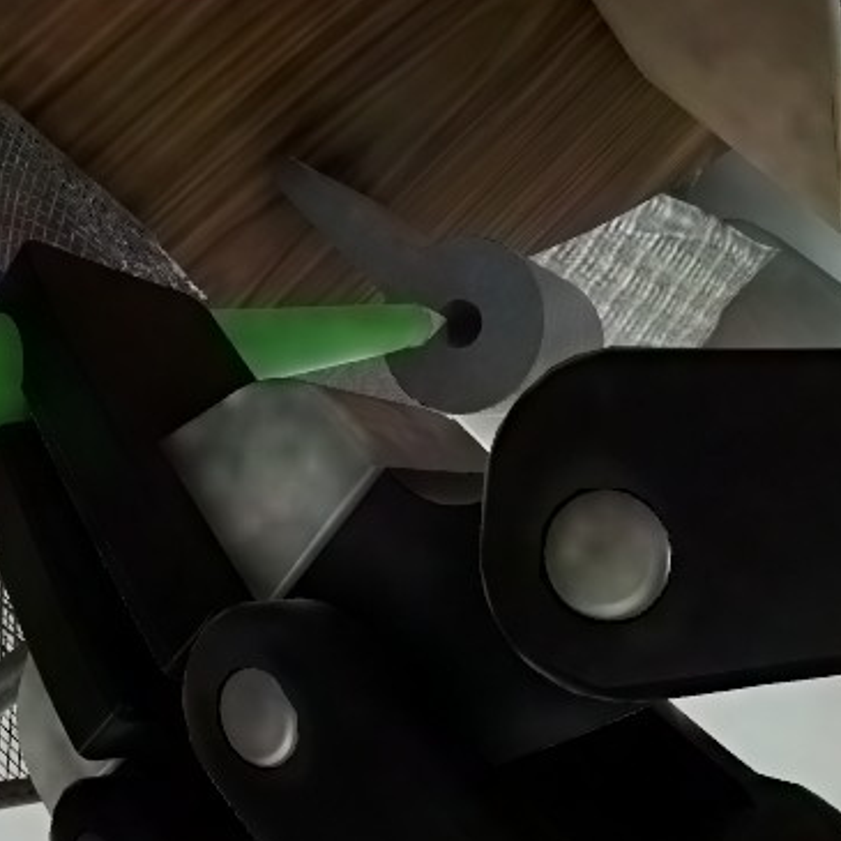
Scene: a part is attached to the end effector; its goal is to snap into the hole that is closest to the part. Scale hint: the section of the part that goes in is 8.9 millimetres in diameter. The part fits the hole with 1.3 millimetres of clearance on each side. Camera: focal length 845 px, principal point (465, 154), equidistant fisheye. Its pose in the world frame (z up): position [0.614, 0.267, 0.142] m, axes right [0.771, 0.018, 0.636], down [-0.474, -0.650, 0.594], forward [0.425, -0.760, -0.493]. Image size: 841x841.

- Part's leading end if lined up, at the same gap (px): (454, 322)
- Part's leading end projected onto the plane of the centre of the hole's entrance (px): (448, 321)

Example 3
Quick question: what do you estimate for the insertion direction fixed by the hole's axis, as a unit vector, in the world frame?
[0.53, -0.85, 0.00]

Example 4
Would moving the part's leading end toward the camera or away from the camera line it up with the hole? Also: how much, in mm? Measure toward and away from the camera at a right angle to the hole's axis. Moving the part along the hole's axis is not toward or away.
Toward, 3 mm

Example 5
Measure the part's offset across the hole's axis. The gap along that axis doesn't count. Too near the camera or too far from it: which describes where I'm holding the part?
Too far from it.

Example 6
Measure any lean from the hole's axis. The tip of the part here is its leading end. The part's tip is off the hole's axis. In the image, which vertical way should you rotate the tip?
Down

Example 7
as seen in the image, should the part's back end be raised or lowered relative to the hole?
it should be raised.
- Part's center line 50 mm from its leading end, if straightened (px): (325, 283)

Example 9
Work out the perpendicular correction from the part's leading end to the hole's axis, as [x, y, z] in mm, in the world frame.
[1.3, 0.8, 2.4]
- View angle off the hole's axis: 25°
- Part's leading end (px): (443, 320)
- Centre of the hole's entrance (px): (458, 323)
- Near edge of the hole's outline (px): (481, 330)
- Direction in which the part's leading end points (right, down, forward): [0.23, 0.15, 0.96]
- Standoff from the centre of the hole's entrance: 3 mm

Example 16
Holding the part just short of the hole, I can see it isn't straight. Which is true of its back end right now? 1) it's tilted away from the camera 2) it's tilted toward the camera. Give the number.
2

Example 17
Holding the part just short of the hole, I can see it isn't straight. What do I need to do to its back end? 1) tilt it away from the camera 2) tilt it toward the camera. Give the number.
1
